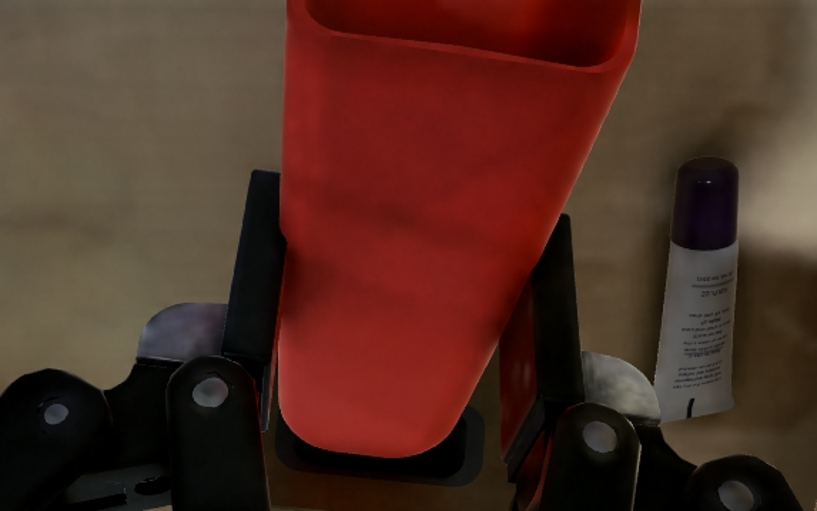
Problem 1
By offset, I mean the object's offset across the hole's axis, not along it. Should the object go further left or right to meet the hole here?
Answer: right

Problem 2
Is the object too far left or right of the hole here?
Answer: left

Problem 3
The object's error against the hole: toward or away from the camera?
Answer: Toward

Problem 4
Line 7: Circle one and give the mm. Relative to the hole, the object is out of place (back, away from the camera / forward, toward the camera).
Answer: Forward, toward the camera, 2.2 mm
